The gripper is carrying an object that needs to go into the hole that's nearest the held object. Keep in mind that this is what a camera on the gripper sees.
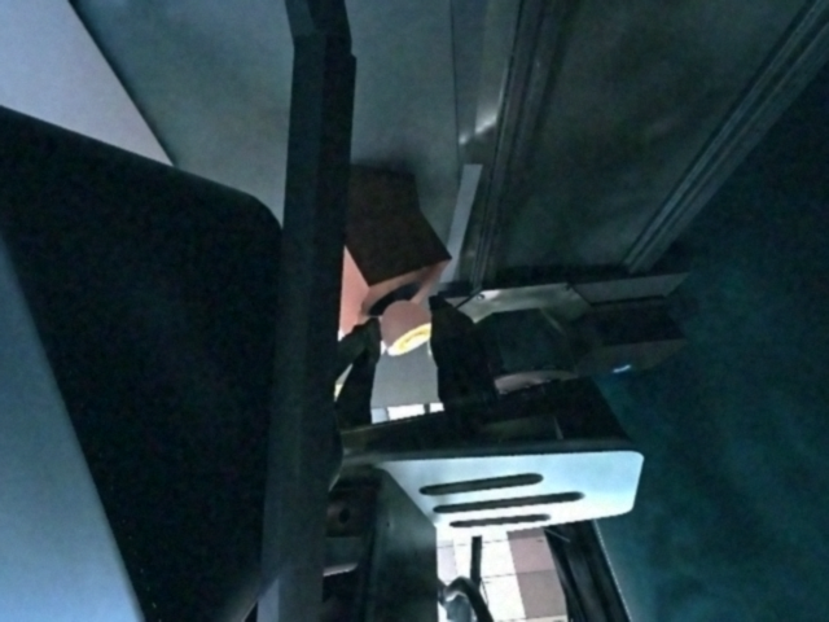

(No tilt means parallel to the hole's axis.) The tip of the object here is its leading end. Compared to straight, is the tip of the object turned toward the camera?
No
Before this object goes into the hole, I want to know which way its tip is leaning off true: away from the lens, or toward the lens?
Away from the lens
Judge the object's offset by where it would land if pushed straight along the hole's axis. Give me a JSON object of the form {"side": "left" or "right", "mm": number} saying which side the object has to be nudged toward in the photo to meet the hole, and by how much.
{"side": "right", "mm": 3}
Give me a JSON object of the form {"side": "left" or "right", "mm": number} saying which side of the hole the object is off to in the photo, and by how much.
{"side": "left", "mm": 3}
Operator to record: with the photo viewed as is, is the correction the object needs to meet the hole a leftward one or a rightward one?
Rightward
